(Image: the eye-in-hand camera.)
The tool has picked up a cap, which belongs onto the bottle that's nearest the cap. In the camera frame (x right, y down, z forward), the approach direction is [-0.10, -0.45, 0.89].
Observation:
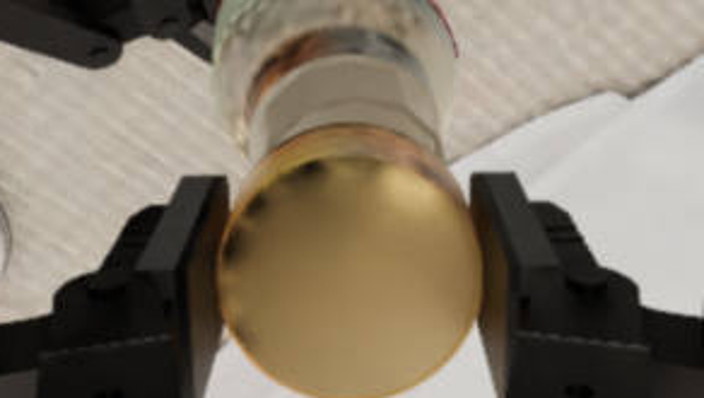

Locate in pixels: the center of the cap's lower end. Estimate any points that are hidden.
[350, 238]
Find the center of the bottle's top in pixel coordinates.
[352, 180]
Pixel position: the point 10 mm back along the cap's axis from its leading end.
[350, 263]
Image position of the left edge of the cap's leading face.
[231, 256]
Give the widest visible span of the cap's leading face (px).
243
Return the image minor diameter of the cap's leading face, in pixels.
227
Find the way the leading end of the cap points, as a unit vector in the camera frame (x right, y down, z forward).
[0.00, -0.22, 0.98]
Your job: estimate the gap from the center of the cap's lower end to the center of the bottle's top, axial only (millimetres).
15
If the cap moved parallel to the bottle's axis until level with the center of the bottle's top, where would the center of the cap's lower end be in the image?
[342, 190]
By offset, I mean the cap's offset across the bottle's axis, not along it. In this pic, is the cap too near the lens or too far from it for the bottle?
Too far
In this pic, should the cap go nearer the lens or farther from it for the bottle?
Nearer
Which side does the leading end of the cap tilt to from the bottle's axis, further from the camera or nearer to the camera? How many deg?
15° further
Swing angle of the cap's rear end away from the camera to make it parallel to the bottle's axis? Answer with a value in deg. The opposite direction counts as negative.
15
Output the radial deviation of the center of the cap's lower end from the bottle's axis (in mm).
3
